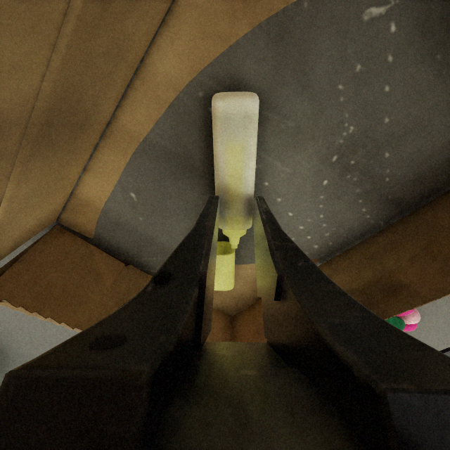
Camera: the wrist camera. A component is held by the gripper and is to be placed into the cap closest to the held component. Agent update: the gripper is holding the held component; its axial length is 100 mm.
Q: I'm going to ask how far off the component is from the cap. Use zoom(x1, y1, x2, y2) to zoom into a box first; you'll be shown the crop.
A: zoom(180, 210, 280, 310)
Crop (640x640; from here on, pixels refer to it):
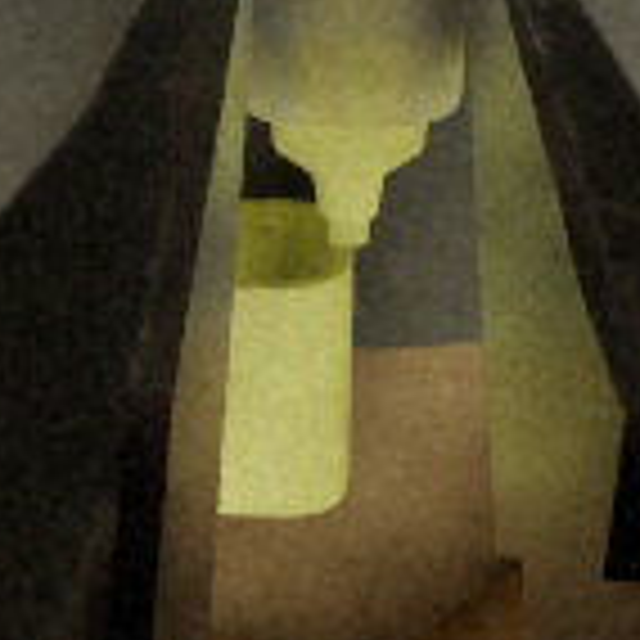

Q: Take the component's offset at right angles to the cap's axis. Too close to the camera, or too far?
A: Too close.

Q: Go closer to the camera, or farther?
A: Farther.

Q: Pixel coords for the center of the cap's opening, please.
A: (252, 242)

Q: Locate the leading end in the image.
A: (347, 241)

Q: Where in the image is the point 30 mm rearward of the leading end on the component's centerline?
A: (349, 27)

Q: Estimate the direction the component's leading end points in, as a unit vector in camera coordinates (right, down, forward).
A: [0.02, 0.79, 0.61]

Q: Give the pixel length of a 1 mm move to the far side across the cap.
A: 5.7

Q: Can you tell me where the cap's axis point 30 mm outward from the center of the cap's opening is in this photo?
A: (242, 28)

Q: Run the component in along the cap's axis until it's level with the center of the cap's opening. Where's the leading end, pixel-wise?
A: (347, 253)

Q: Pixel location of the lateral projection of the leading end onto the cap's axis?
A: (251, 230)

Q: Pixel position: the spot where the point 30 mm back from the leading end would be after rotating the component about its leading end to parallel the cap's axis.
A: (349, 24)

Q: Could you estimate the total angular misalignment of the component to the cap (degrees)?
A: 1°
